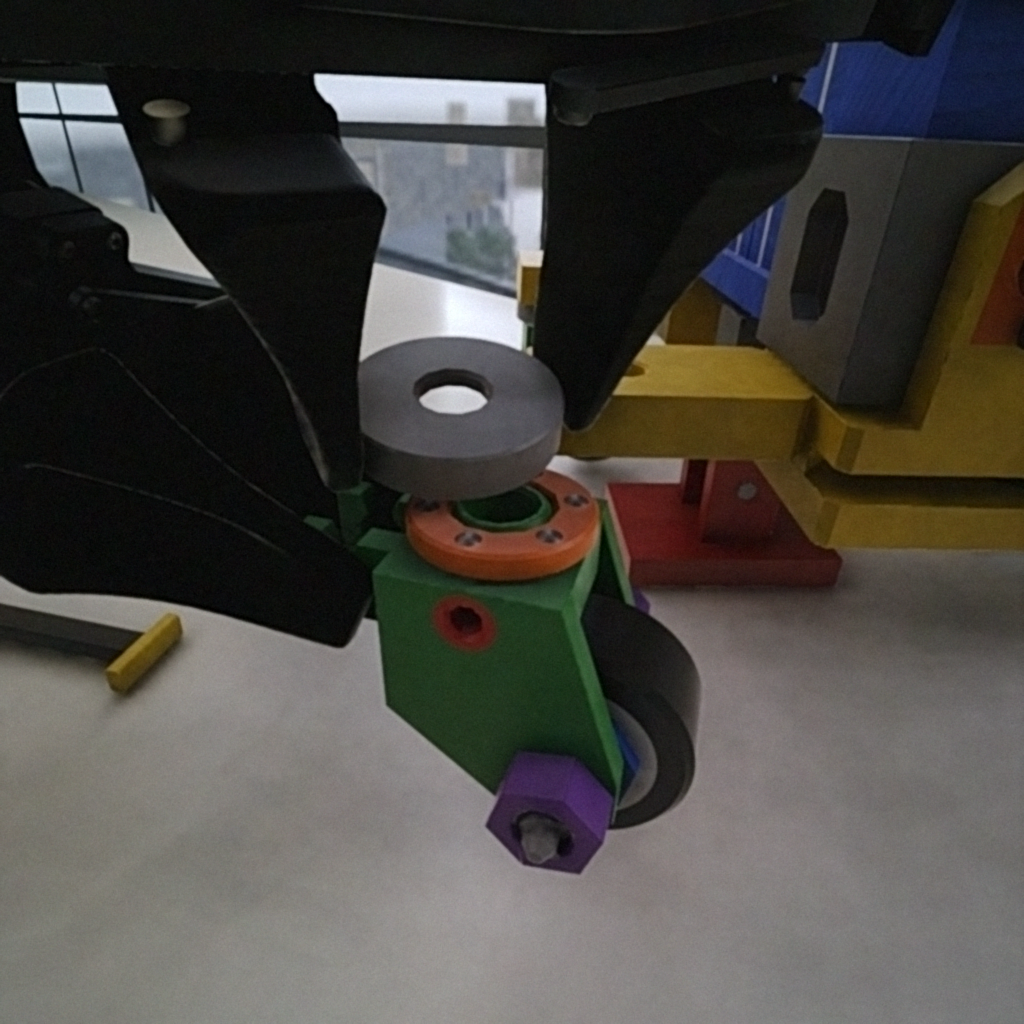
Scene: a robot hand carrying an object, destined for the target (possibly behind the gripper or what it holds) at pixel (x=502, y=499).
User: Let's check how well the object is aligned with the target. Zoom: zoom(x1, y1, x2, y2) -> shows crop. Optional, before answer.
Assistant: zoom(210, 190, 720, 700)
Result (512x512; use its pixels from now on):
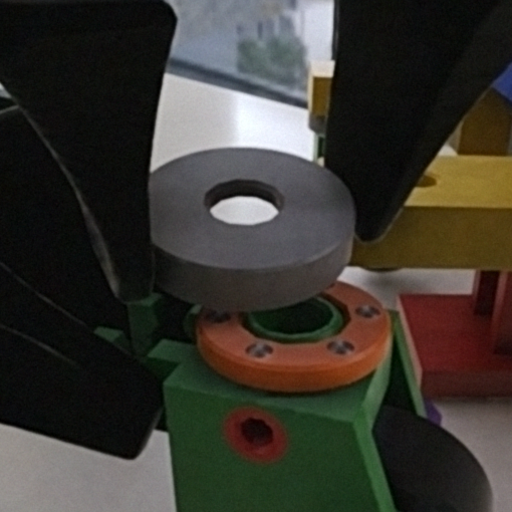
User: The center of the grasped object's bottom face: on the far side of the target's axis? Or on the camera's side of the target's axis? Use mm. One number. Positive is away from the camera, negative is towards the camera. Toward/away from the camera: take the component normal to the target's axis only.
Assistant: 15.6
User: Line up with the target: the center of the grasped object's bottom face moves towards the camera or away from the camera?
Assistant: Towards
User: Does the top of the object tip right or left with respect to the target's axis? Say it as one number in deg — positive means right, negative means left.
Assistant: 1
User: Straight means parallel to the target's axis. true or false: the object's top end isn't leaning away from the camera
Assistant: true
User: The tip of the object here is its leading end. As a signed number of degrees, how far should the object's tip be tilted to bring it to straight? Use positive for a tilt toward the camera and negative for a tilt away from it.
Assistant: +13°
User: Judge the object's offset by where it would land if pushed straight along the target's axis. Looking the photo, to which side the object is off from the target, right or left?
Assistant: Left
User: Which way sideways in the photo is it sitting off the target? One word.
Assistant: left
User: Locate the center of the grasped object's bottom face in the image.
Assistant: (244, 241)
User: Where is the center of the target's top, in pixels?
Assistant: (293, 310)
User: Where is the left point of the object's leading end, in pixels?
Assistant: (135, 239)
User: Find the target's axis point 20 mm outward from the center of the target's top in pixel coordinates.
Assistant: (295, 218)
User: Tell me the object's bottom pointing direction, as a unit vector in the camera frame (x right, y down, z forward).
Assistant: [-0.06, 0.73, 0.68]
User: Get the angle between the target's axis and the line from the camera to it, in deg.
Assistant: 61
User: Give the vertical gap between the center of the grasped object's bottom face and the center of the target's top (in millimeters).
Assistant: 8.7
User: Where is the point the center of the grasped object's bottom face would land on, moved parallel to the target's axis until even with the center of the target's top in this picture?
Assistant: (245, 277)
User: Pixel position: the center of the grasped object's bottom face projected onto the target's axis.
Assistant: (294, 272)
